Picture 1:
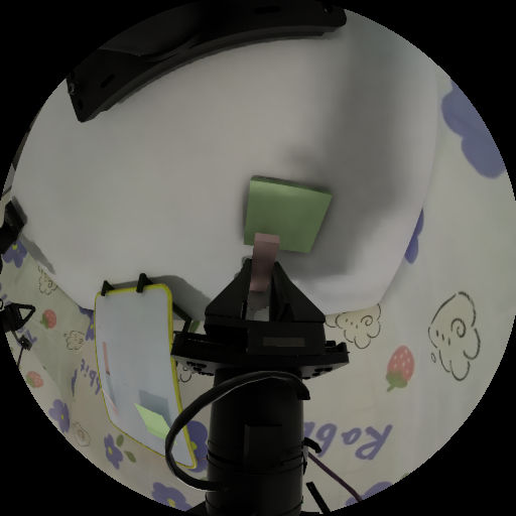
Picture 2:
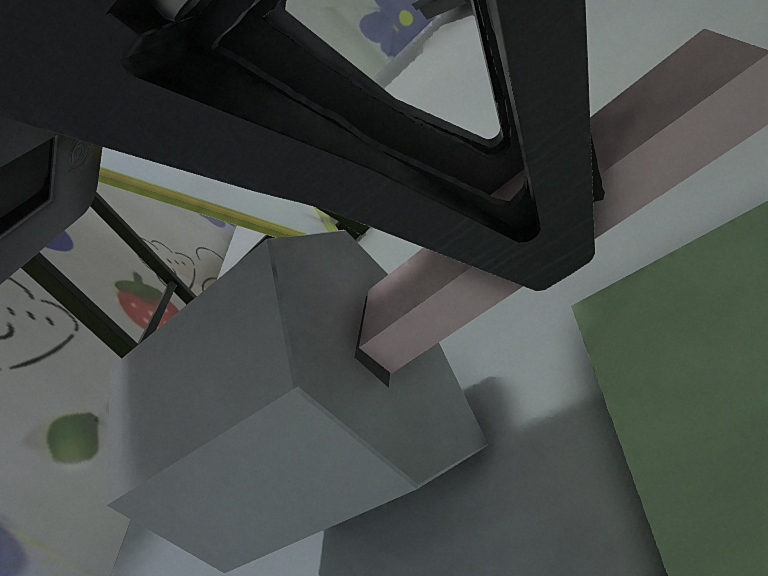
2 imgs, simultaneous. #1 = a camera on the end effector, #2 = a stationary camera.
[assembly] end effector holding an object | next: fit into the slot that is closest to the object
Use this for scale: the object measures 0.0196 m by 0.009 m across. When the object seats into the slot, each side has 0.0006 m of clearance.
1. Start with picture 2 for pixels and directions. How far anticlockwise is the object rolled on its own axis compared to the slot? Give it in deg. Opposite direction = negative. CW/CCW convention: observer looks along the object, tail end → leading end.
1

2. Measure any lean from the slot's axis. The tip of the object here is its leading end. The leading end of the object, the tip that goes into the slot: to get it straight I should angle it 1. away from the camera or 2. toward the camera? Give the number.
2

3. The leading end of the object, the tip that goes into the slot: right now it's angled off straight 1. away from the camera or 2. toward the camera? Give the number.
1

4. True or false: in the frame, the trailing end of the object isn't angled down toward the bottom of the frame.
True

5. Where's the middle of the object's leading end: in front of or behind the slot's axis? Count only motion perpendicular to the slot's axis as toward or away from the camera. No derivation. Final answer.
in front

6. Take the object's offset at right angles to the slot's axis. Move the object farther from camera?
Yes

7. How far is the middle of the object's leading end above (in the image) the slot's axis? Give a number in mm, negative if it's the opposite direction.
1.4

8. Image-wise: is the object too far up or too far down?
Too far up
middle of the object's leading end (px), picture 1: x=257, y=287
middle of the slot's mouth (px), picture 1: x=256, y=287
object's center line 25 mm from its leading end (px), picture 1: x=259, y=274
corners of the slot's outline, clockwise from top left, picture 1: x=248, y=282, x=266, y=284, x=265, y=292, x=247, y=290
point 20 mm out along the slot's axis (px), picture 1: x=259, y=276
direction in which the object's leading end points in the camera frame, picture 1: [-0.11, 0.64, 0.76]
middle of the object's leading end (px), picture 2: x=379, y=329
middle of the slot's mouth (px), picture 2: x=376, y=338
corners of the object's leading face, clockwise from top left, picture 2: x=368, y=290, x=396, y=314, x=391, y=374, x=358, y=348
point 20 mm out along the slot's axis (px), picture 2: x=452, y=292
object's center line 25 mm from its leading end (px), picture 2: x=472, y=261
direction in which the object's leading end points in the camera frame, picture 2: [-0.71, 0.55, 0.44]
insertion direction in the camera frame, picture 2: [-0.75, 0.51, 0.42]
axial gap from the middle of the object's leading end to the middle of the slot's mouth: 2.3 mm
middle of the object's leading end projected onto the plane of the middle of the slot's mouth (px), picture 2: x=371, y=334
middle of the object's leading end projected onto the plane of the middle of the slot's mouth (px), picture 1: x=257, y=288

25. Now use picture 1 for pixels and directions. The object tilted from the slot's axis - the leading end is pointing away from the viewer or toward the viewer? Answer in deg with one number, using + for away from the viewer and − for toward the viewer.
4

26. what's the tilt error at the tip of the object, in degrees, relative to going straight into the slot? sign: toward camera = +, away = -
-4°
